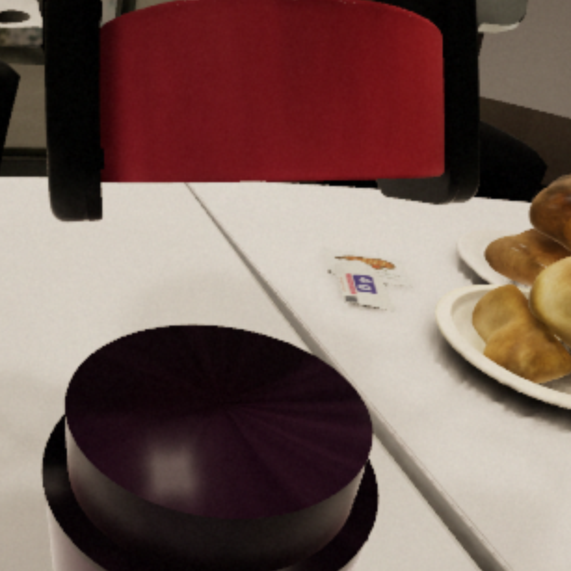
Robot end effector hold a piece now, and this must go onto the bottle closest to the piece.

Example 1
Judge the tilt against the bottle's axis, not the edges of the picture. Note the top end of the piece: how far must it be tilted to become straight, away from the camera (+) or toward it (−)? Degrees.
-12°
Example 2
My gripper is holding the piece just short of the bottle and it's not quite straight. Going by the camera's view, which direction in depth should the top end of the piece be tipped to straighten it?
Toward the camera
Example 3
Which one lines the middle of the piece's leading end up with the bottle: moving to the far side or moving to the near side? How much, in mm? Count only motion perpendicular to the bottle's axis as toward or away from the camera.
near side, 17.6 mm
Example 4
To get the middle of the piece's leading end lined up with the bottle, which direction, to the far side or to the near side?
near side
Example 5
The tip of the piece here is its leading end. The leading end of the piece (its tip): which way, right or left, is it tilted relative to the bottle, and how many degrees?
Right, 10°
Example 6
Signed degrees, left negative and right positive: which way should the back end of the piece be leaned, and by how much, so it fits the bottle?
+10°
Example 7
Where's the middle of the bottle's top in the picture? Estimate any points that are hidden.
[221, 402]
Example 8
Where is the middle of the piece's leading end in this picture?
[267, 173]
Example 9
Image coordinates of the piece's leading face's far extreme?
[272, 168]
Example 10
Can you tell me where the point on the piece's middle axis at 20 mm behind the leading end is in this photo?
[266, 34]
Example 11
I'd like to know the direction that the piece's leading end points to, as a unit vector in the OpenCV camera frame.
[0.01, 0.98, 0.21]
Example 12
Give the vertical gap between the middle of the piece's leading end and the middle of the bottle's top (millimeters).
27.6 mm
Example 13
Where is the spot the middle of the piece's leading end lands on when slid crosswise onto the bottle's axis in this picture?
[250, 208]
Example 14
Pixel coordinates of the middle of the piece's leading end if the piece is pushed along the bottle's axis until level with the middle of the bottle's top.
[240, 339]
